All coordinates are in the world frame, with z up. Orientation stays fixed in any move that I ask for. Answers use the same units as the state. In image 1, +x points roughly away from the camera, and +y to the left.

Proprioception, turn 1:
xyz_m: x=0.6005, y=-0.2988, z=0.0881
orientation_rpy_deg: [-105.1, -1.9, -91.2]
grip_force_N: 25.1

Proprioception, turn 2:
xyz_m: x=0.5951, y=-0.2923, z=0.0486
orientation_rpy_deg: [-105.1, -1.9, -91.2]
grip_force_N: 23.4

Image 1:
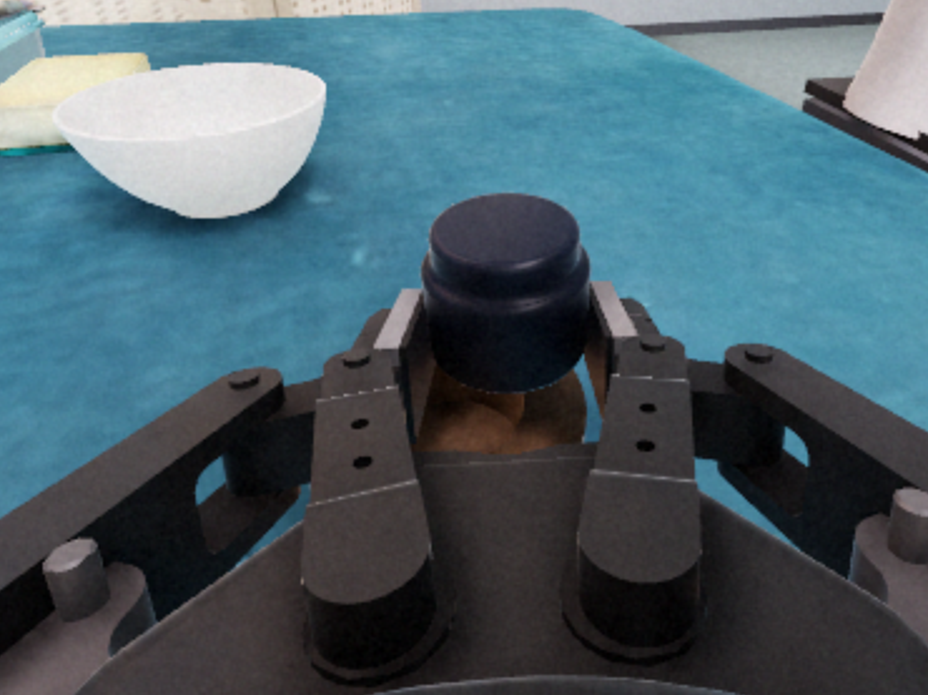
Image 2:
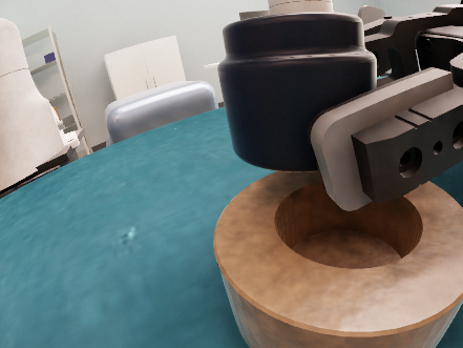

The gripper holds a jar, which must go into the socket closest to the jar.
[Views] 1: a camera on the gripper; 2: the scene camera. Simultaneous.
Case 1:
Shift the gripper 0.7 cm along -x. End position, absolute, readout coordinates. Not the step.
x=0.5881, y=-0.2923, z=0.0486
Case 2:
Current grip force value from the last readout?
23.4 N
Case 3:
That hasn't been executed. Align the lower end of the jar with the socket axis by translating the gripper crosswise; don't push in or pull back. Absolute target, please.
x=0.5902, y=-0.2755, z=0.0486
